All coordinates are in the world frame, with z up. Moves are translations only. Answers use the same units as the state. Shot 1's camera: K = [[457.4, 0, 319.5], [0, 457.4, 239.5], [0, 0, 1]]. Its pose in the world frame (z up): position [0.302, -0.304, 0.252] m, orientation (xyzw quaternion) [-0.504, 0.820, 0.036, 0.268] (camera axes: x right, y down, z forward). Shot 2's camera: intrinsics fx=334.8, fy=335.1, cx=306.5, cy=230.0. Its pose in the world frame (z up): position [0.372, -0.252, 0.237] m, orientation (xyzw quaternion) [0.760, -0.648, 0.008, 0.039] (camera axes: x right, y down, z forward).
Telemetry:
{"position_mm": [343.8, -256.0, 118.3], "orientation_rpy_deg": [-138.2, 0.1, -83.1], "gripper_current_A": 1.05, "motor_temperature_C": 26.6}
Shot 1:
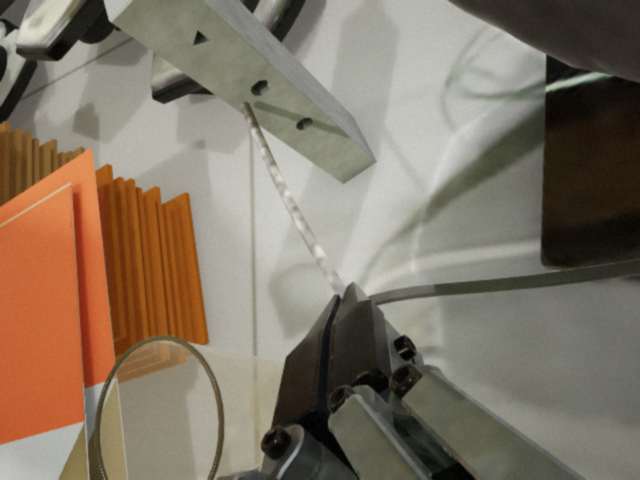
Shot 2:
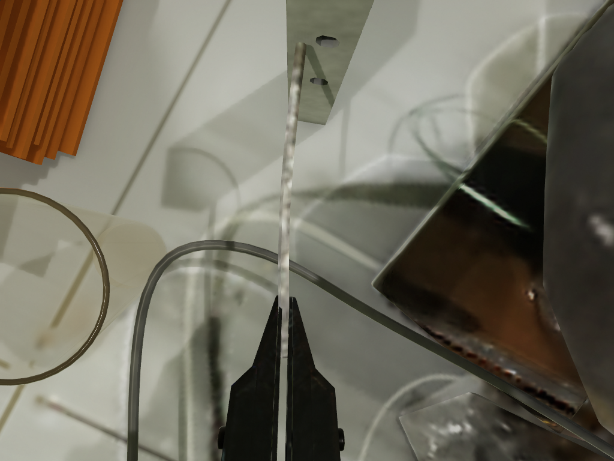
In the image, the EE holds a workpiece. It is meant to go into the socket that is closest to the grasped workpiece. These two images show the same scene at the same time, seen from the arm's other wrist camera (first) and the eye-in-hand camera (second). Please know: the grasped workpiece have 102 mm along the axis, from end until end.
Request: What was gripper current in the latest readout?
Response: 1.05 A
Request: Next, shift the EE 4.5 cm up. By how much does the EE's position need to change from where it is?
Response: [0.0, 0.0, 45.0]
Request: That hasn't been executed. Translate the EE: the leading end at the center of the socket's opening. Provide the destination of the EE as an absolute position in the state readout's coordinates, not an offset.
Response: [346.9, -264.3, 117.0]
